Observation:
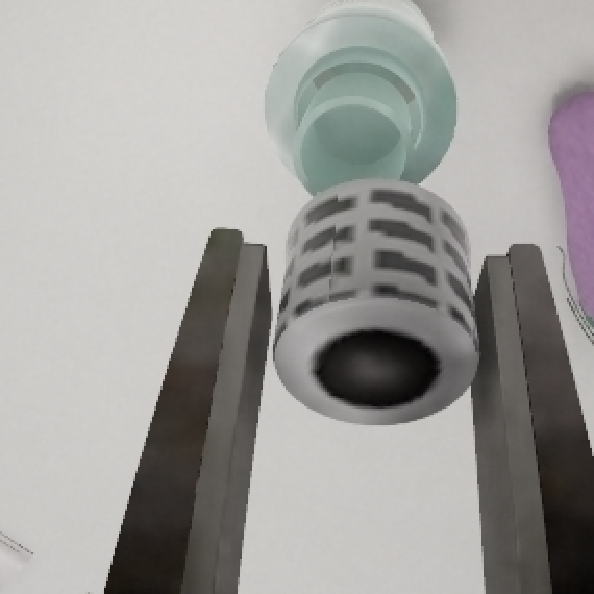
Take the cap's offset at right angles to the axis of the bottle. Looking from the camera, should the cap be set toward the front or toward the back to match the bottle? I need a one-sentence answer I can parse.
It should be set toward the front.

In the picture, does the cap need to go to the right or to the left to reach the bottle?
It needs to go to the left.

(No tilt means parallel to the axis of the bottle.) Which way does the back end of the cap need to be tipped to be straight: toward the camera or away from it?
The back end needs to be tipped toward the camera.

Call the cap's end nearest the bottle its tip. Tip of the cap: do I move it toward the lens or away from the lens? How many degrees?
Away from the lens, 14°
